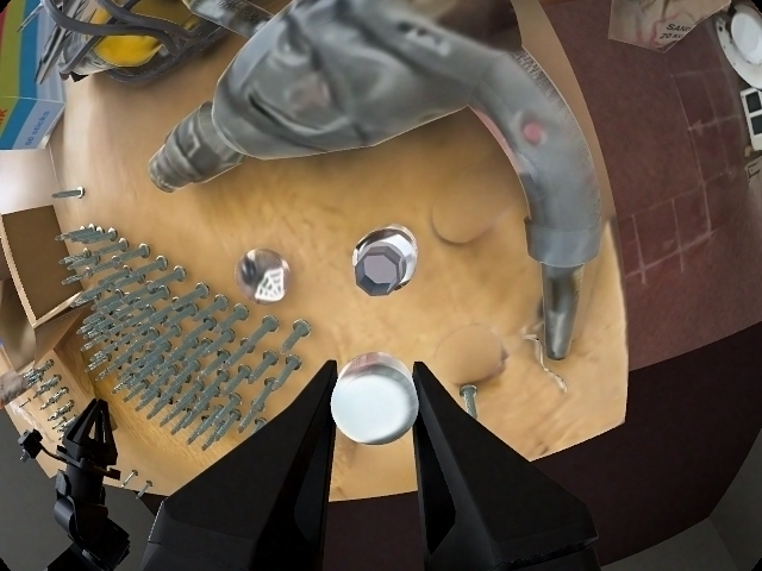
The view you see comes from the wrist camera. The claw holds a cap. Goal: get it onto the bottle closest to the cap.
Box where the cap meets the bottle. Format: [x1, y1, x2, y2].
[230, 200, 500, 470]
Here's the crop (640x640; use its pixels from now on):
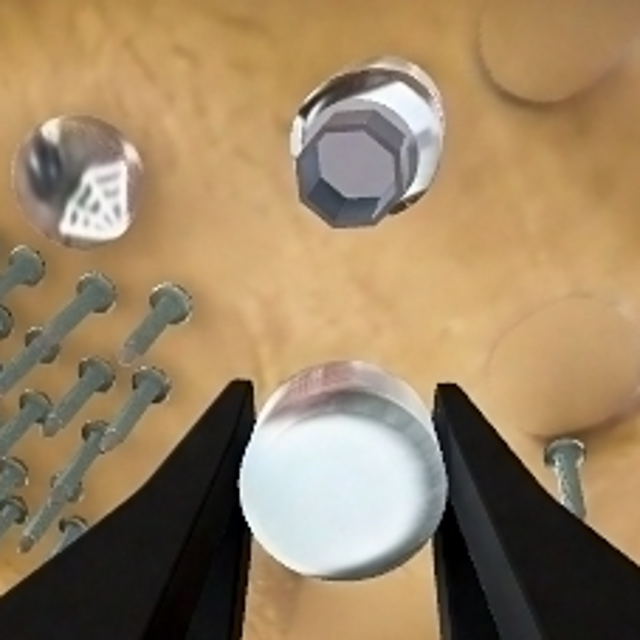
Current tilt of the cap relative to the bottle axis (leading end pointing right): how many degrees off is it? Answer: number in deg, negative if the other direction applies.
-1
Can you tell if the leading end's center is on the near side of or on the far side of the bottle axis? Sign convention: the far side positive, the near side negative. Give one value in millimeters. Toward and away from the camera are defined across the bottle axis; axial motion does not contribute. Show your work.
Leading end at (344, 448), bottle at (348, 177)
Gap along the axis ≈ 46.5 mm
Pushed straight on, it lands at (377, 317)
Its miss has a component of 122.9 px to the far side
Scale that way ≈ 4.77 px/mm
Offset = 122.9 / 4.77 = 25.8 mm
Answer: 25.8
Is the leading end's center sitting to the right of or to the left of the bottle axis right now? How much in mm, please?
Right, 14.4 mm
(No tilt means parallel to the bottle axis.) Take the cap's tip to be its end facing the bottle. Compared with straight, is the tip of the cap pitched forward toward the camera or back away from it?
The tip is pitched back away from the camera.
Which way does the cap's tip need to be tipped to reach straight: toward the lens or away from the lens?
Toward the lens, by 20°.
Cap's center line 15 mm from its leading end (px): (343, 481)
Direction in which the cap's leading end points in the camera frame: [0.00, 0.03, 1.00]
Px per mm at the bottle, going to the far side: 5.0
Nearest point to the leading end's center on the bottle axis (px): (300, 265)
